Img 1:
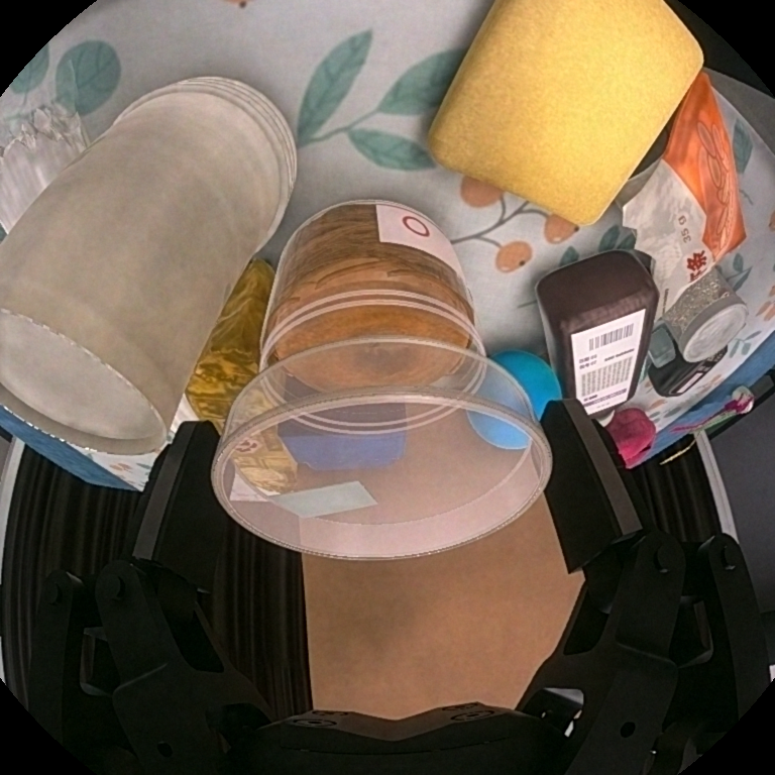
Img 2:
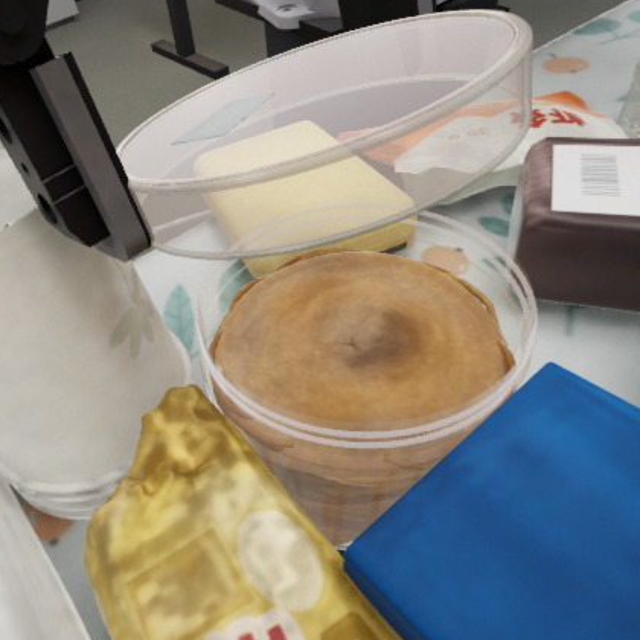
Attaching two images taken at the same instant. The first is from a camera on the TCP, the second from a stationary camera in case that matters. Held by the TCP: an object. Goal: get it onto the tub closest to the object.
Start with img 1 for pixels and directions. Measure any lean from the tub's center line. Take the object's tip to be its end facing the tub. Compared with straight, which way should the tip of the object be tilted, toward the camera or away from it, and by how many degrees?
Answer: Toward the camera, 14°
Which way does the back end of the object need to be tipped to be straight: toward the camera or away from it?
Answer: The back end needs to be tipped away from the camera.
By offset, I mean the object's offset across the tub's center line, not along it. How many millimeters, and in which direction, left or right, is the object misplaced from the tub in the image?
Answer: 0.7 mm, right
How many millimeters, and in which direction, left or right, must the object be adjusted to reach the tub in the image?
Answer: 0.7 mm, left
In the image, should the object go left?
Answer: Yes
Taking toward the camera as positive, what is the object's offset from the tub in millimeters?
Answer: 13.9 mm
